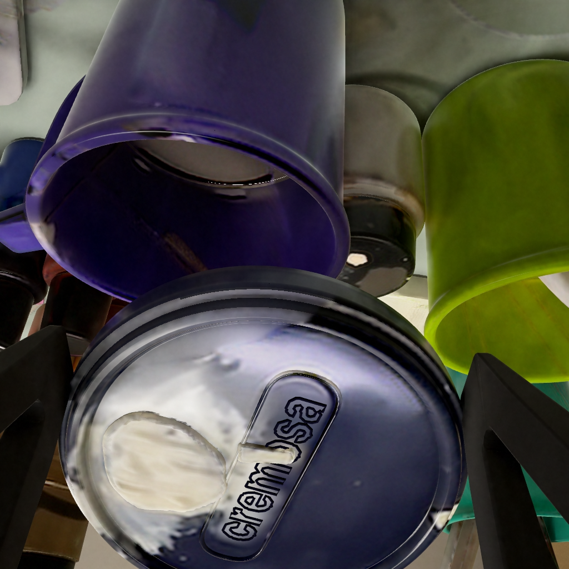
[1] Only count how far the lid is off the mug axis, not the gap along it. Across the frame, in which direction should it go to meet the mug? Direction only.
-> left
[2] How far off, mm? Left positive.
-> -24.0 mm
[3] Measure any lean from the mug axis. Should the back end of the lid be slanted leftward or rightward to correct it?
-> It should be slanted rightward.
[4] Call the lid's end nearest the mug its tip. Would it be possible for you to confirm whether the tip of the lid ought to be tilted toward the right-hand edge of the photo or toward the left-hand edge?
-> It ought to be tilted toward the left-hand edge.
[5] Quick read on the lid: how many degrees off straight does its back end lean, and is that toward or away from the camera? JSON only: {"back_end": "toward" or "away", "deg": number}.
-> {"back_end": "toward", "deg": 32}
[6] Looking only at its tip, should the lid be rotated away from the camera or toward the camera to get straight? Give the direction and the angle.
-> Toward the camera, 32°
